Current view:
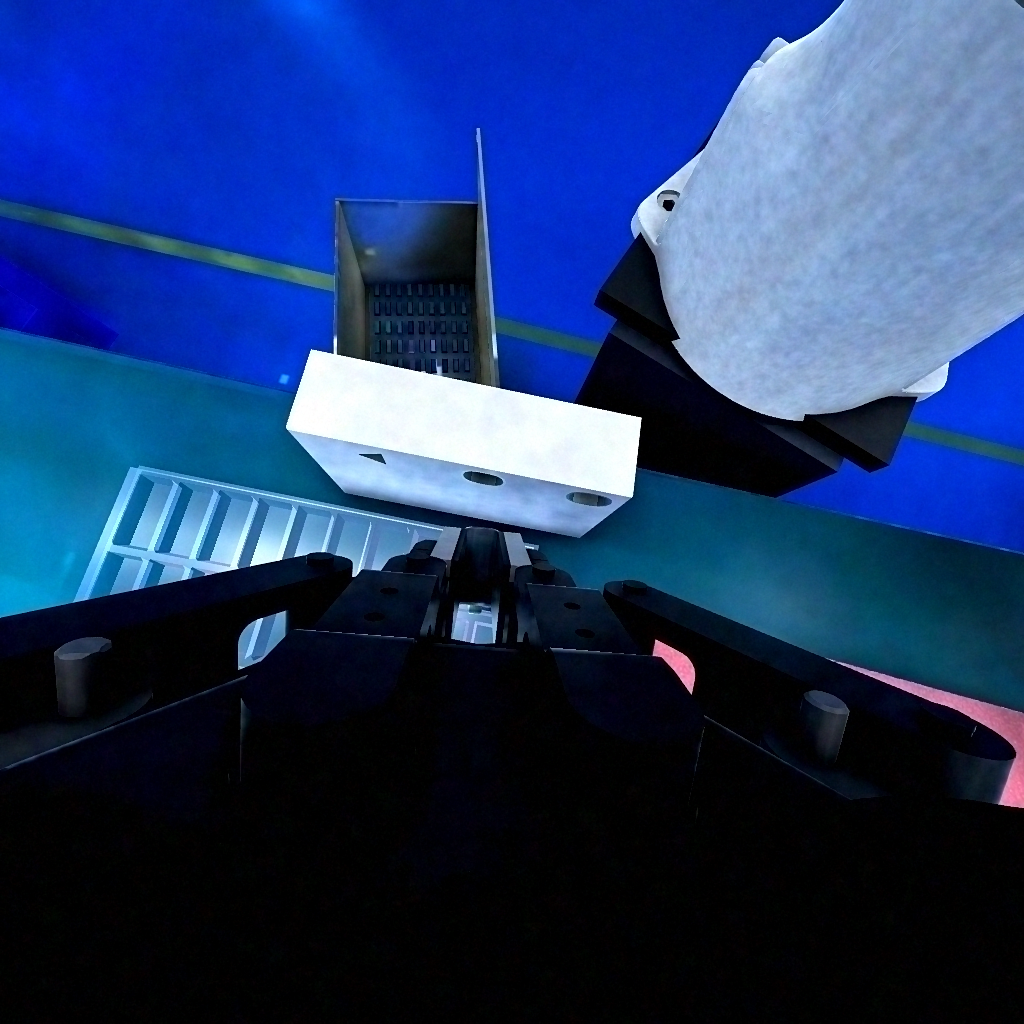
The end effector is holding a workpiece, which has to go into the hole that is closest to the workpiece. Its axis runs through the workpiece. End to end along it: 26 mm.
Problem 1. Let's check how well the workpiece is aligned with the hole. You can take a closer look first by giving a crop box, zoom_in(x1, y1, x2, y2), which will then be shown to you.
zoom_in(400, 440, 650, 690)
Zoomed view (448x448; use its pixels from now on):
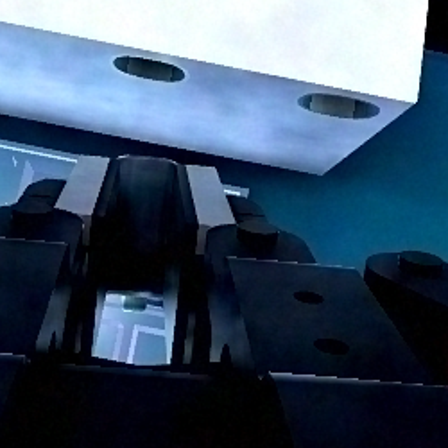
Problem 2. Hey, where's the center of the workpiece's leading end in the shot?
(146, 161)
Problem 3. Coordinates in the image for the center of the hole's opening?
(149, 69)
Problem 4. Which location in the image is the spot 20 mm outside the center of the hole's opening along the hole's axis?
(128, 172)
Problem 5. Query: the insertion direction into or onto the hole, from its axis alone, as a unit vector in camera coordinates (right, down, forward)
[0.17, -0.95, 0.25]
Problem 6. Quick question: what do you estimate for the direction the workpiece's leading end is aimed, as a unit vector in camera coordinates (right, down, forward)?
[0.07, -0.96, 0.26]
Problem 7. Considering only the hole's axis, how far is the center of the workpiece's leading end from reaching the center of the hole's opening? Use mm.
18 mm
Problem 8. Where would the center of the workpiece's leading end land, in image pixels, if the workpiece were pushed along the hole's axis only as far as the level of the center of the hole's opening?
(164, 69)
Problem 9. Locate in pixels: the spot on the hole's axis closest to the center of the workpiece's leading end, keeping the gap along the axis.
(130, 160)
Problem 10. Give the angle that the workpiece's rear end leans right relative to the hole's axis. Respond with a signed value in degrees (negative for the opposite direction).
+5.5
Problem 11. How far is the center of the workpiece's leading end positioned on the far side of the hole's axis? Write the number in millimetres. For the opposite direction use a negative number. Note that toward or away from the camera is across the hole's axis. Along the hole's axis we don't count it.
-2
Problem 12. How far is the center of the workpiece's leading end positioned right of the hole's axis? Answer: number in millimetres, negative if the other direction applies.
+3
